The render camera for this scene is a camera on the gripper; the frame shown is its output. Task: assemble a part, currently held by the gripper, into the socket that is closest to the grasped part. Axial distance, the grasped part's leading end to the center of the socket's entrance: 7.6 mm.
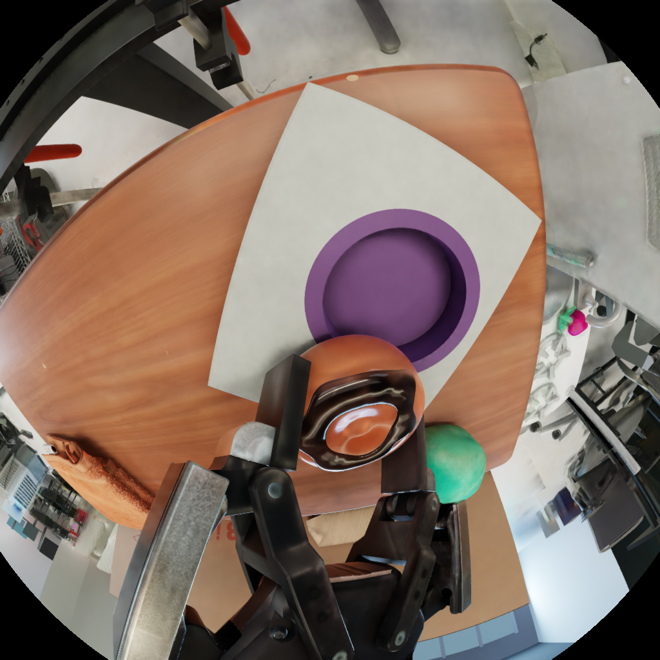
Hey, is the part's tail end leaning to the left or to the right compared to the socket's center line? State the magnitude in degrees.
right, 11.0 deg
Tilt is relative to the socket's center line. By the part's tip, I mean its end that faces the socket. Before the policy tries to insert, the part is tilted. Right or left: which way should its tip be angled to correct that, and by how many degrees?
Right, 11.0 degrees
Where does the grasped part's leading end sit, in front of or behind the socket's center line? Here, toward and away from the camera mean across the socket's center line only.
behind
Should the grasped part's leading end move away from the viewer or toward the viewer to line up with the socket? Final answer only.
toward
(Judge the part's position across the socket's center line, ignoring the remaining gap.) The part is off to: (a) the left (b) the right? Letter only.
a
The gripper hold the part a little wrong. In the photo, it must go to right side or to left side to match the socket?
Right side
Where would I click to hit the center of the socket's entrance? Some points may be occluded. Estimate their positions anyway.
(398, 304)
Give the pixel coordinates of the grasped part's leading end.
(344, 390)
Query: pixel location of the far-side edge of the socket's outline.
(411, 363)
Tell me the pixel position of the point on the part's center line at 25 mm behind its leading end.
(362, 431)
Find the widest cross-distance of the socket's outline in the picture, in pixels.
148 px
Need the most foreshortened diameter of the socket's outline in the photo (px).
134 px
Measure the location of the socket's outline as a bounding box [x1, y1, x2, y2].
[322, 228, 466, 366]
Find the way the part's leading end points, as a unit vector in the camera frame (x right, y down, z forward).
[-0.23, -0.46, 0.86]
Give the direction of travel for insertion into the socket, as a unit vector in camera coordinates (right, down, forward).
[-0.03, -0.47, 0.88]
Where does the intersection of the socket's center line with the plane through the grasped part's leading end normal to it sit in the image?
(404, 312)
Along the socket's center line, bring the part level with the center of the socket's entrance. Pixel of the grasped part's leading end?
(342, 379)
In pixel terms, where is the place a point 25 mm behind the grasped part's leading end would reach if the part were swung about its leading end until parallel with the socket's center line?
(348, 433)
